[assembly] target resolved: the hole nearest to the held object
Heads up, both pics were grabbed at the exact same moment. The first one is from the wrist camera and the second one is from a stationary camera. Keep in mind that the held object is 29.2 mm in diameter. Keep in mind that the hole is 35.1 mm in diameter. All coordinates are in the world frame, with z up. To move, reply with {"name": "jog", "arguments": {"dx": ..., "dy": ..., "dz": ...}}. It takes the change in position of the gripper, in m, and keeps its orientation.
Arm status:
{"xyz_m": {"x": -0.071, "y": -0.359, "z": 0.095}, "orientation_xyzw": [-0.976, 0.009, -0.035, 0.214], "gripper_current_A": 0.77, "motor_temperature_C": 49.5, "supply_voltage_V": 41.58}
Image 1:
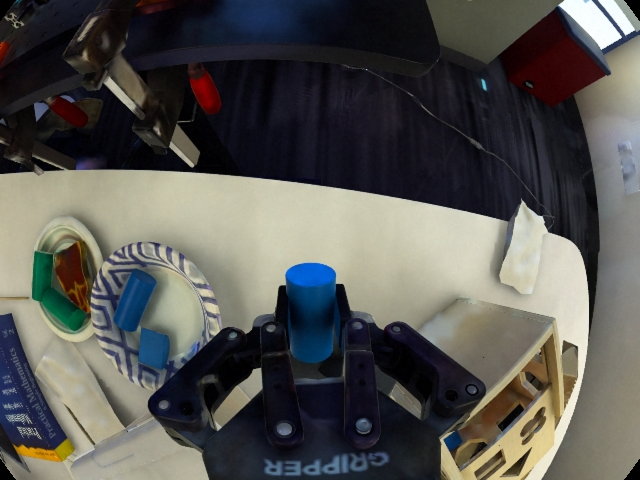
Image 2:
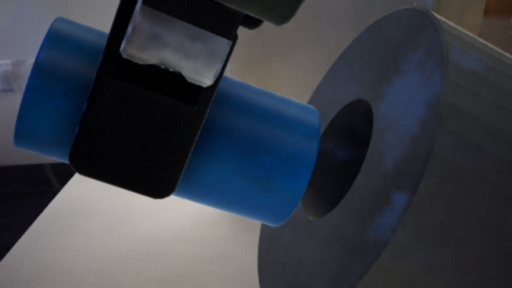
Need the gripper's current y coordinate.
-0.359
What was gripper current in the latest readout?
0.77 A
